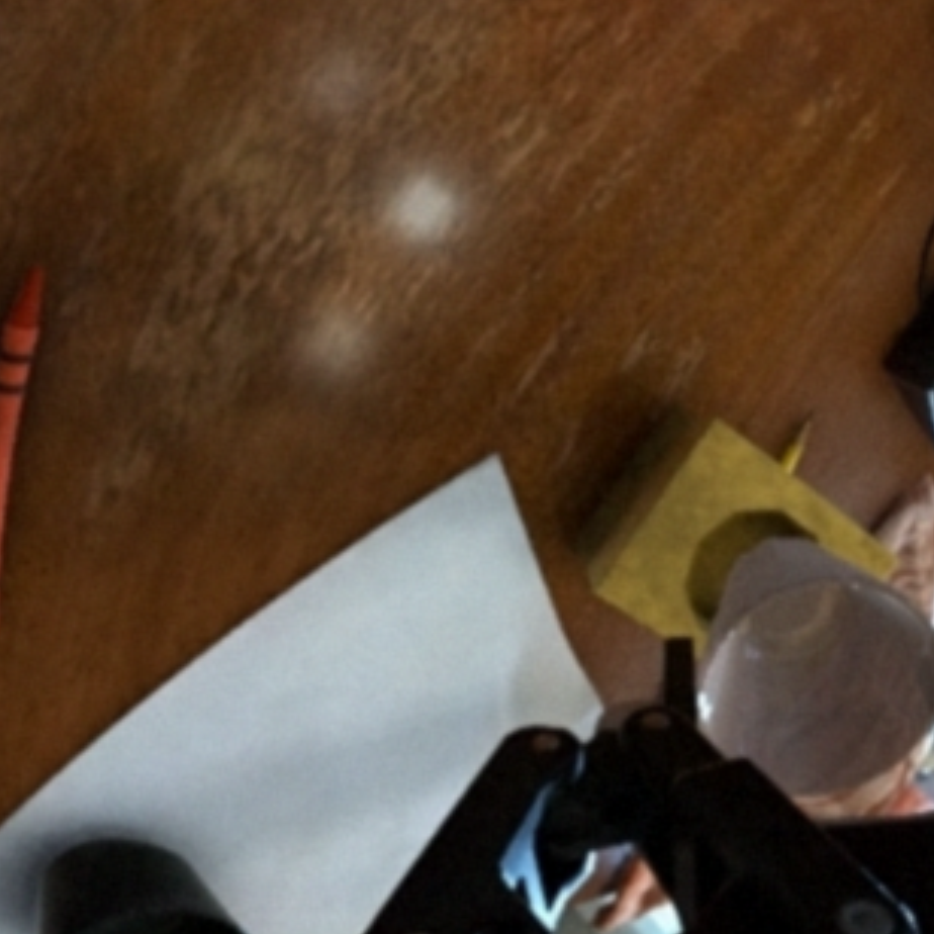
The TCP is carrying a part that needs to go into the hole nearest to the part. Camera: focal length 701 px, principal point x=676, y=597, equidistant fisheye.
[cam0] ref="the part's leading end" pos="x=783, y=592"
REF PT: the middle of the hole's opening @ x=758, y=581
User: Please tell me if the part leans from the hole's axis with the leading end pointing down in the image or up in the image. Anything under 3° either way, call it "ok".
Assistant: up
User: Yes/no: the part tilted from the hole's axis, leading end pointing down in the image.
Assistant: no
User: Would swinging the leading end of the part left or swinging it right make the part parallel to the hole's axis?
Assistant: left
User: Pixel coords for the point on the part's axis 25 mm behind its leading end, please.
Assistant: x=799, y=631
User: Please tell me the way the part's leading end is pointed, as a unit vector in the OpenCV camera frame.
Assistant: [-0.03, -0.42, 0.91]
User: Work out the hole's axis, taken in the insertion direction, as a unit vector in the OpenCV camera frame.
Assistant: [-0.16, -0.26, 0.95]
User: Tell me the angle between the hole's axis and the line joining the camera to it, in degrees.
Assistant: 21.2
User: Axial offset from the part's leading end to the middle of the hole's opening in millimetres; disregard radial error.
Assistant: Can't tell exactly from this far: roughly 13 to 37 mm. A closer look would help.
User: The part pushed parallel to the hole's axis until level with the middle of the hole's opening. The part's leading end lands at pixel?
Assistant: x=763, y=575
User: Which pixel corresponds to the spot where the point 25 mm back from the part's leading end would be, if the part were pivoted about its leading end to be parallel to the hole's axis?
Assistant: x=812, y=616
